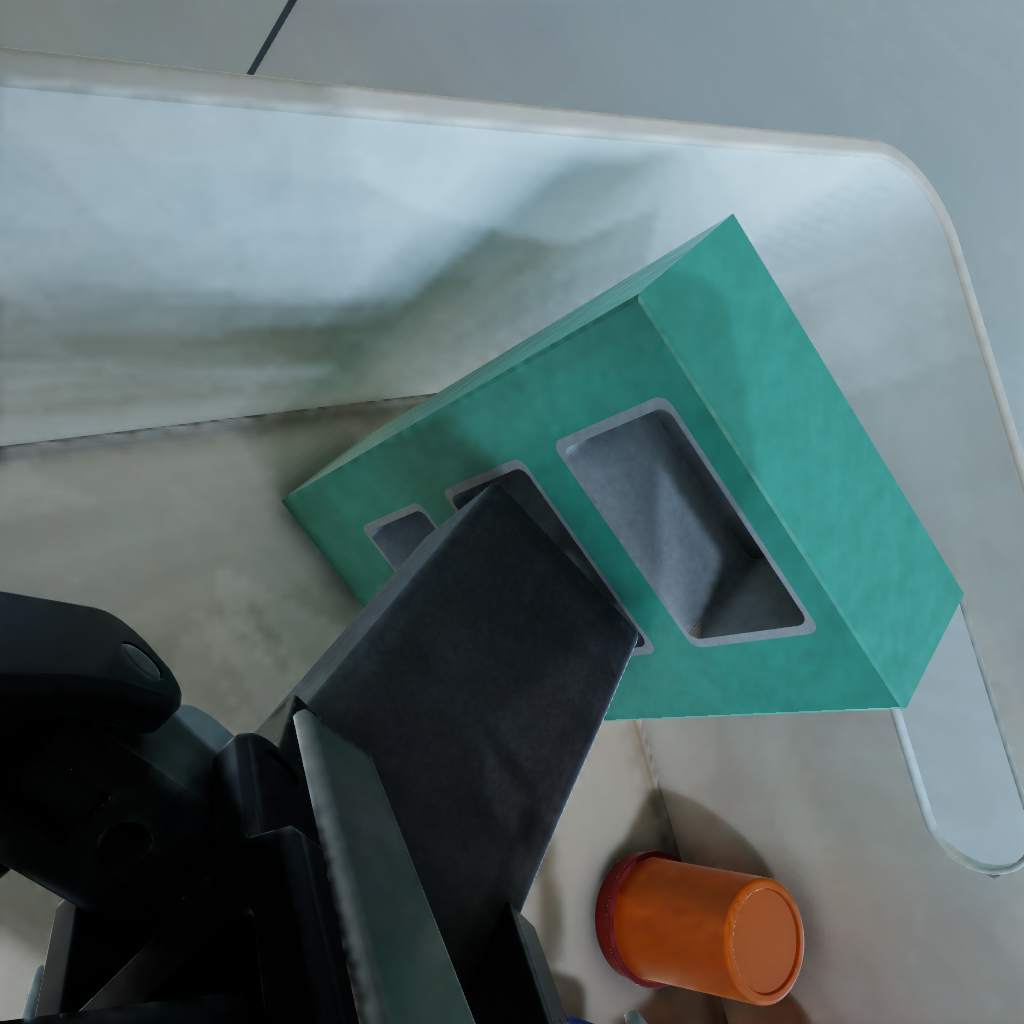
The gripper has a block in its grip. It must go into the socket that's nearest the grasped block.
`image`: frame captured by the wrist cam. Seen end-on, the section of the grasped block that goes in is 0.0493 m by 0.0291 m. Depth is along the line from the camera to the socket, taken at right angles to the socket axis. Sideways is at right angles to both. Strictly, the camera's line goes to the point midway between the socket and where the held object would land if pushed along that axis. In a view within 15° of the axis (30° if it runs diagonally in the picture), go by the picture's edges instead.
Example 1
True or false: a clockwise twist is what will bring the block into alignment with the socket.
True
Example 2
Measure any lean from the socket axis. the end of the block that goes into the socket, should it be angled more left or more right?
right
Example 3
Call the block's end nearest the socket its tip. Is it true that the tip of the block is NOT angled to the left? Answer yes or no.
no
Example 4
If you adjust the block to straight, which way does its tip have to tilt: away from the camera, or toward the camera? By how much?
Toward the camera, 17.0 degrees
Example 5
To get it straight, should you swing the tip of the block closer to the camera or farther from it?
closer
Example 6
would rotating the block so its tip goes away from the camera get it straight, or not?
no
